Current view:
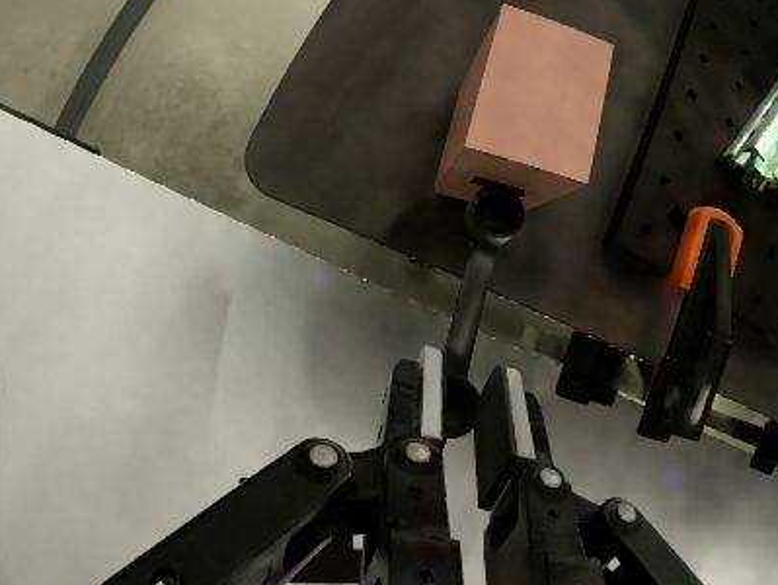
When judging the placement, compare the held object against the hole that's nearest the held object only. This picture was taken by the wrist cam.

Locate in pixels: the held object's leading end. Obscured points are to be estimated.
(500, 191)
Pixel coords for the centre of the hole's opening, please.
(501, 187)
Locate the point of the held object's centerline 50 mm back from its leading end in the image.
(467, 331)
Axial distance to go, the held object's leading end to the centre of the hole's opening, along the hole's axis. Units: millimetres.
1.5 mm
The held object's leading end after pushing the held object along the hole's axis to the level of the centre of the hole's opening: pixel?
(501, 187)
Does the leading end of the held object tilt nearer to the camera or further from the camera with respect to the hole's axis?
further
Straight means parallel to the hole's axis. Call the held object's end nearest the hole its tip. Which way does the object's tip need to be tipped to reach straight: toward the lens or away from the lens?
Toward the lens, by 14°.
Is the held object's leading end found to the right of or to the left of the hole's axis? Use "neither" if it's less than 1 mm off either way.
neither
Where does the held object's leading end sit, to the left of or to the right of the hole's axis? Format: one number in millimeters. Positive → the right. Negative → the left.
0.0
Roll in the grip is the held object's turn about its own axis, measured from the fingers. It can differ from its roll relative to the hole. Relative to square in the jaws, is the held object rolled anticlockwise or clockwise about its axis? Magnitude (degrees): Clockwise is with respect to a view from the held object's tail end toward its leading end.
clockwise, 1 degree
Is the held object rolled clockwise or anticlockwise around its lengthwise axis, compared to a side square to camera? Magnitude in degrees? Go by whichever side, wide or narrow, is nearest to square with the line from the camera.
clockwise, 14 degrees
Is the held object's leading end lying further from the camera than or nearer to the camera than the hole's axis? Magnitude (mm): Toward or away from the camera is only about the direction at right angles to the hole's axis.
Unclear from this view: probably between 9.0 mm nearer and 3.0 mm further. A closer look or another angle would help.
